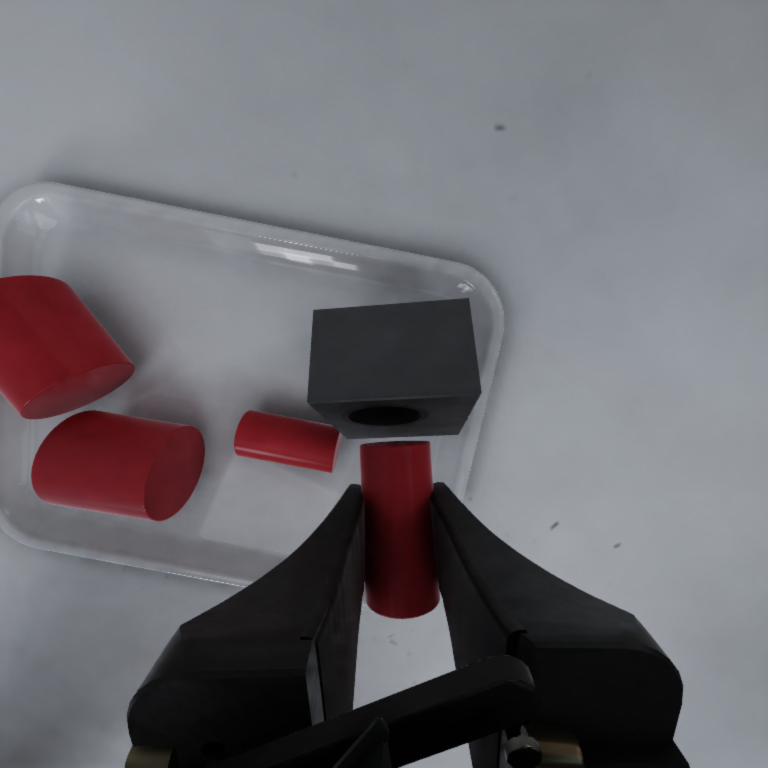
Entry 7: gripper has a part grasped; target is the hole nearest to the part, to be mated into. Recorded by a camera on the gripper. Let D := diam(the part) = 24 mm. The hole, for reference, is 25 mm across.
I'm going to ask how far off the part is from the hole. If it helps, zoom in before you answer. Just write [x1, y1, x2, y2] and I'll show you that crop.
[260, 370, 560, 670]
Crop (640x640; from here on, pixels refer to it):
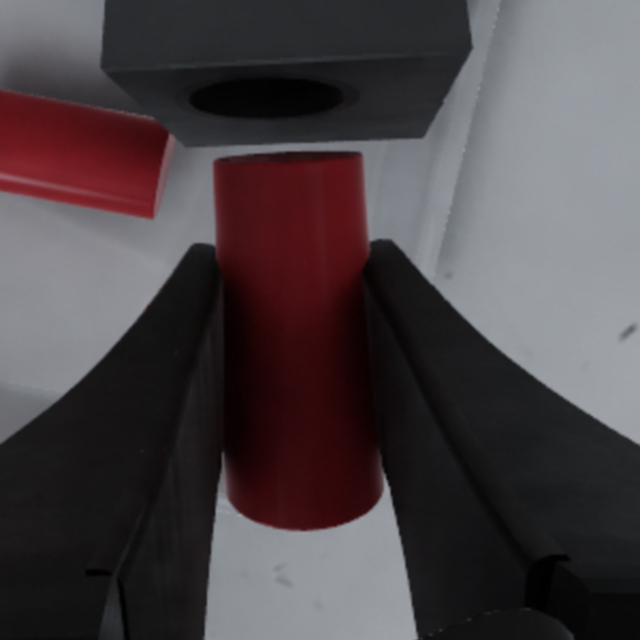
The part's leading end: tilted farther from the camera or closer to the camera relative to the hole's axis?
Closer
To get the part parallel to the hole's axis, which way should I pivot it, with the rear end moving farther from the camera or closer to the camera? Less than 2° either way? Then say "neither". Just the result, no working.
Closer
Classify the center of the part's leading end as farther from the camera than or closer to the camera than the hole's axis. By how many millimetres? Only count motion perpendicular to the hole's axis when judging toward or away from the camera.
3 mm farther
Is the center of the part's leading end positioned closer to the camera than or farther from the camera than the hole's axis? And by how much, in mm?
3 mm farther
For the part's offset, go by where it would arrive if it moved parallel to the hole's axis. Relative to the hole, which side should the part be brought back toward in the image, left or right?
Left
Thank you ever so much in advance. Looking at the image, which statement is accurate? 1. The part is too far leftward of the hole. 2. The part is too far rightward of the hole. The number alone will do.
2
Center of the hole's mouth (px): [266, 100]
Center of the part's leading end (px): [287, 155]
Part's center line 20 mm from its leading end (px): [294, 285]
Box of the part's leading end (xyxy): [212, 150, 363, 162]
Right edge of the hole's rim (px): [345, 98]
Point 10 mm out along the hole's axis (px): [268, 163]
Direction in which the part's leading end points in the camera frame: [-0.05, -0.99, 0.12]
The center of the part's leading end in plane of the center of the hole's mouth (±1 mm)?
No
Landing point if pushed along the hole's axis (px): [286, 104]
